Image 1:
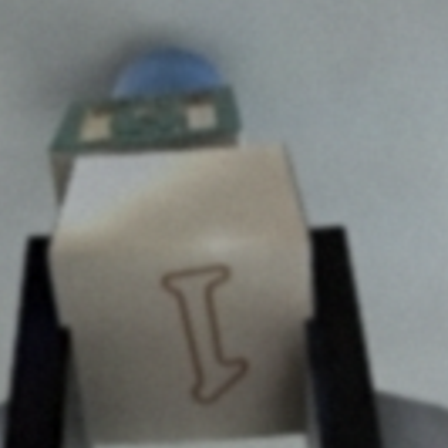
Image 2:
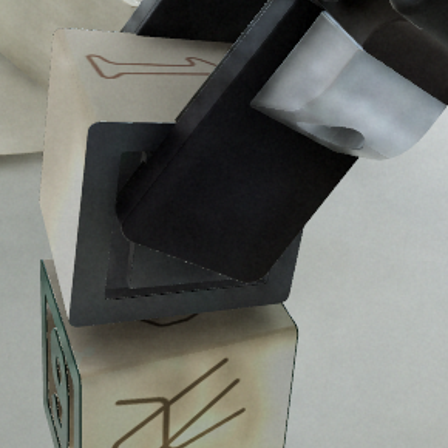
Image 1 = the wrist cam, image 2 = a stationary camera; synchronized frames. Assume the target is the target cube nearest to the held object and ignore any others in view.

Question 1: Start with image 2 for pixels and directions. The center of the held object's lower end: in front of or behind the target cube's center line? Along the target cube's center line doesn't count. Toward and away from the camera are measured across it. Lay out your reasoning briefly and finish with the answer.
Image 2: leading end at x=161, y=254, target cube at x=168, y=291
Image 1: leading end at x=188, y=239, target cube at x=157, y=233
Let g be the gap along the axis, d the offset away from image 2's camera, and s the offset to the right in image 2
s ≈ -1.1 mm
In image 2 it looks 5.7 mm out along the axis: 0.8 g + 0.6 d = 5.7
In image 1 it looks 4.8 mm across the axis (right is positive): 1.0 d - 0.05 s = 4.8
Solving: g = 3.6 mm, d = 4.7 mm
Answer: behind

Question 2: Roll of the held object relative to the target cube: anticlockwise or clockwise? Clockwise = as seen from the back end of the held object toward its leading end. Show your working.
Across its leading end, its midline runs from x=51, y=262 to x=257, y=247
Matched to the target cube, that would run from x=52, y=264 to x=256, y=245
So it's rolled about 2° clockwise
Answer: clockwise

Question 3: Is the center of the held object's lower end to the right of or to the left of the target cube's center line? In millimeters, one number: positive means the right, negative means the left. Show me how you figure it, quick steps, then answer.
Leading end at x=161, y=254, target cube at x=168, y=291
Gap along the axis ≈ 3.6 mm
Pushed straight on, it lands at x=161, y=273
Its miss has a component of 7.7 px to the left
Scale that way ≈ 7.02 px/mm
Offset = 7.7 / 7.02 = 1.1 mm
Answer: -1.1

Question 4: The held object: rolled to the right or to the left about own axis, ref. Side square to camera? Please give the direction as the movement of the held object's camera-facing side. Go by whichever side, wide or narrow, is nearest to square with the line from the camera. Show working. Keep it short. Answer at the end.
Across its leading end, its midline runs from x=51, y=262 to x=257, y=247
Square to the camera, that would run from x=52, y=245 to x=262, y=263
So it's rolled about 17° to the right
Answer: right

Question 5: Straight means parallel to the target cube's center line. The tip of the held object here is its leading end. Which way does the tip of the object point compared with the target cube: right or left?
Left

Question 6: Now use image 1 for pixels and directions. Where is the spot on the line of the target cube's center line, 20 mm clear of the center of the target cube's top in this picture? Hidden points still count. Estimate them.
x=152, y=288

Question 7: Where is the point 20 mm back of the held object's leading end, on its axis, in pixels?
x=186, y=310

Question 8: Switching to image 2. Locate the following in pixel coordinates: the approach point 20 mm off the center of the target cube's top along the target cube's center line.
x=171, y=177

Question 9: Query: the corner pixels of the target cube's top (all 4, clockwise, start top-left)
x=38, y=256, x=235, y=225, x=300, y=327, x=77, y=380

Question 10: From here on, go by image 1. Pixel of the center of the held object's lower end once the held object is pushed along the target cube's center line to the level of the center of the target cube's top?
x=188, y=231
